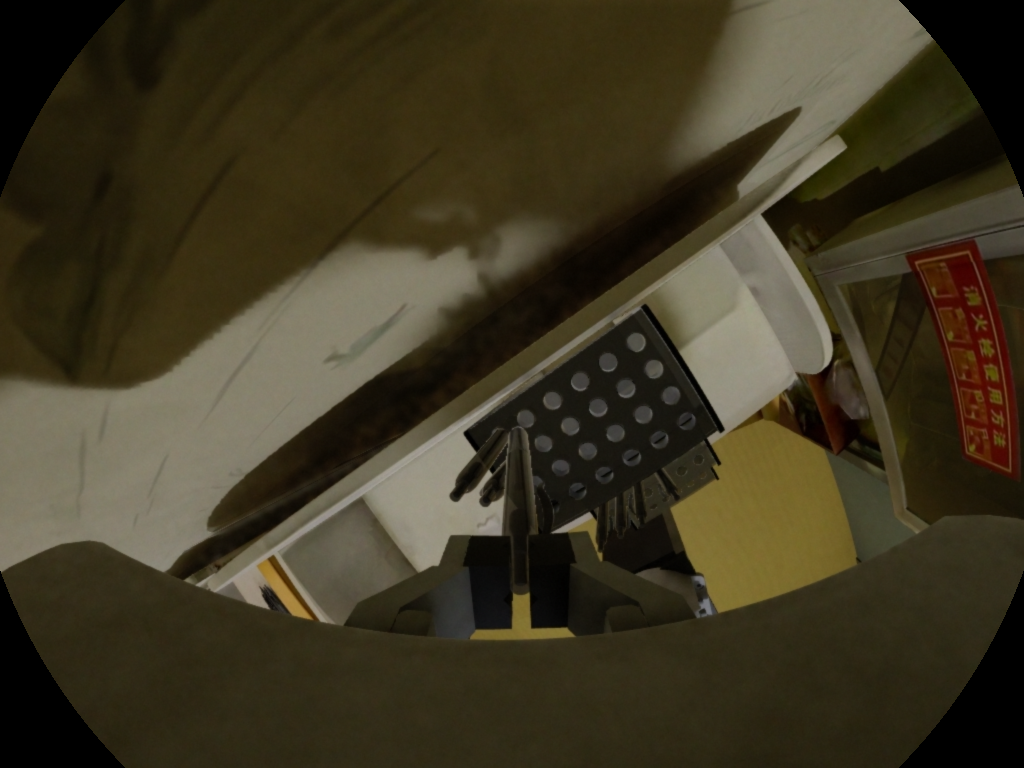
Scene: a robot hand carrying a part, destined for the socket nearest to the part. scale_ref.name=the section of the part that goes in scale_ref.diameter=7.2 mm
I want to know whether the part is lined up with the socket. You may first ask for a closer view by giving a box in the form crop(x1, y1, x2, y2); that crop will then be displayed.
crop(470, 380, 570, 480)
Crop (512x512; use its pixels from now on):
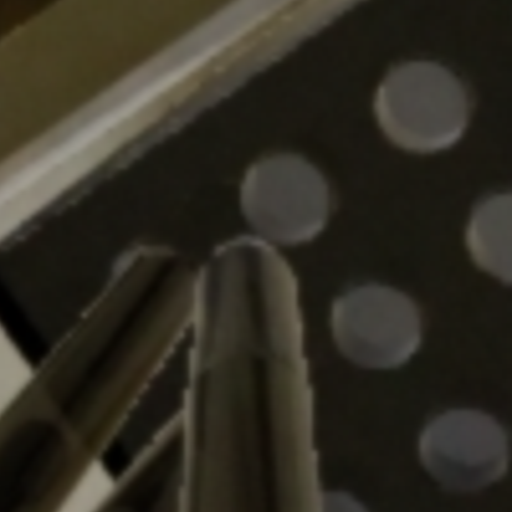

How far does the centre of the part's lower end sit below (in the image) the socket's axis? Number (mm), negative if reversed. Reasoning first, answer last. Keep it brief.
Leading end at [245, 250], socket at [284, 200]
Gap along the axis ≈ 15.7 mm
Pushed straight in, it lands at [272, 219]
Its miss has a component of 20.0 px down in the image
Scale that way ≈ 8.03 px/mm
Offset = 20.0 / 8.03 = 2.5 mm
Answer: 2.5
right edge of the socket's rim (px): [329, 202]
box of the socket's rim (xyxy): [240, 155, 329, 243]
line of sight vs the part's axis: 15°
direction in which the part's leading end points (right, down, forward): [0.01, -0.14, 0.99]
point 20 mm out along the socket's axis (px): [250, 238]
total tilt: 12°
